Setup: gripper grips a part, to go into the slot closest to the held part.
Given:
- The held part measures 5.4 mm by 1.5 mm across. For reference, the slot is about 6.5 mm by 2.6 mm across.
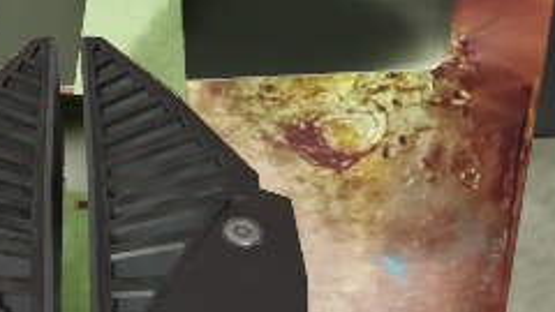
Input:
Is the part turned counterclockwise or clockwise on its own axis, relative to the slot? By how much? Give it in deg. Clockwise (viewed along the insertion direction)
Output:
Unclear from this view: probably between 16.0° clockwise and 17.0° counterclockwise. I'd look again from closer, or from another side.
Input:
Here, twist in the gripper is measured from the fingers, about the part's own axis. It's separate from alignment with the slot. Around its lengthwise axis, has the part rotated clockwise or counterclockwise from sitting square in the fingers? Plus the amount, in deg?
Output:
Can't tell exactly from this view: somewhere between 29.0° clockwise and 5.0° counterclockwise. A closer look or another angle would help.
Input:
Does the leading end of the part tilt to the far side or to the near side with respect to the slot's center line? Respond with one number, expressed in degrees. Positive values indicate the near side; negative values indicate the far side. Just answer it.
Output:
-22.2
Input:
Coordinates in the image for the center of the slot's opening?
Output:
(92, 205)
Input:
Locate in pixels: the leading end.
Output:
(79, 188)
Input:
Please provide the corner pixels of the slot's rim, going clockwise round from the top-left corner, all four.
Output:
(78, 200), (107, 201), (107, 209), (77, 208)
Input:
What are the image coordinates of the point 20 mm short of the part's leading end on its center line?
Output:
(75, 139)
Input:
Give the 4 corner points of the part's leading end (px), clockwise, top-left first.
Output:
(67, 184), (91, 186), (91, 192), (66, 190)
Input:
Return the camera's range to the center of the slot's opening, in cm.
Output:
21.2 cm
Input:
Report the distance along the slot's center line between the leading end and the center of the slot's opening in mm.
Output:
4 mm
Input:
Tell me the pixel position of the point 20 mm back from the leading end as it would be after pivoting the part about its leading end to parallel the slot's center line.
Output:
(71, 112)
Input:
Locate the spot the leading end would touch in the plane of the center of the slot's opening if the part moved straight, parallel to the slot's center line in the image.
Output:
(80, 203)
